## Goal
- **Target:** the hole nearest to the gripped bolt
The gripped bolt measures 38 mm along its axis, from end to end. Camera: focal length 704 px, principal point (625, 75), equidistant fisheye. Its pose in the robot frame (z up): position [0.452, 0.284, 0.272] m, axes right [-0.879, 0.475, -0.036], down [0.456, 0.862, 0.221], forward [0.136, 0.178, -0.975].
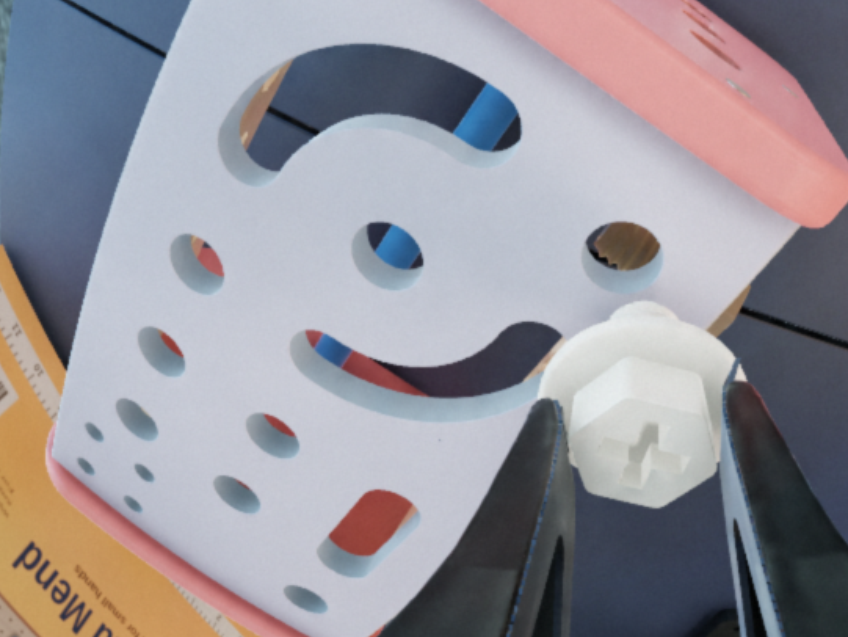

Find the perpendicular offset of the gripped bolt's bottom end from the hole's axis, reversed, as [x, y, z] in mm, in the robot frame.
[-2.2, -12.4, 0.0]

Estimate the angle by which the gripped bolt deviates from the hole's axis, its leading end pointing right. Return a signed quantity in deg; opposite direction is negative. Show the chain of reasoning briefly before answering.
Leading end at (641, 327)
30 mm back along its center line: (641, 424)
If it were straight, that would be at (638, 432)
The difference has a component of 1.9 px right
At about 6.61 px/mm, that's 1.9 / 6.61 = 0.3 mm
Its rear end leans asin(0.3 / 30) = 1° that way, so its leading end points left
Answer: -1

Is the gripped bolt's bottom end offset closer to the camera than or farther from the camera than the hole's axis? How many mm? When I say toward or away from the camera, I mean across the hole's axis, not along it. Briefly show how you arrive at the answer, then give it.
Leading end at (641, 327), hole at (621, 258)
Gap along the axis ≈ 5.6 mm
Pushed straight in, it lands at (642, 312)
Its miss has a component of 52.6 px farther from the camera
Scale that way ≈ 4.46 px/mm
Offset = 52.6 / 4.46 = 11.8 mm
Answer: 11.8 mm farther

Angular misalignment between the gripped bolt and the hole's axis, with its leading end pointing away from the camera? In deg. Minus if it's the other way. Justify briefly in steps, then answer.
If it were straight, the gripped bolt would be seen about 33° from end-on
It's seen about 30° from end-on
Its rear end leans 33 - 30 = 3° closer to the camera, so its leading end points farther from the camera
Answer: 3

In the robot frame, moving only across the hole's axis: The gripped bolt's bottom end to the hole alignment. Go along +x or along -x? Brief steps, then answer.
Move right ≈ -4.4 mm, along [-0.86, 0.51, 0.00]
Move farther from the camera ≈ -11.8 mm, along [0.51, 0.86, 0.00]
x: -4.4 × -0.86 + -11.8 × 0.51 = -2.2 mm
Answer: -x

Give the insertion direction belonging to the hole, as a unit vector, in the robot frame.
[0.00, 0.00, -1.00]

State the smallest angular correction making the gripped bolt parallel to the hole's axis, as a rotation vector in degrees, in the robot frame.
[-3, 2, 0]
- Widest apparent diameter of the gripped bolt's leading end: 68 px
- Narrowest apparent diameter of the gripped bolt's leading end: 58 px
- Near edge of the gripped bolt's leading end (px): (643, 298)
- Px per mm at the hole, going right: 5.3
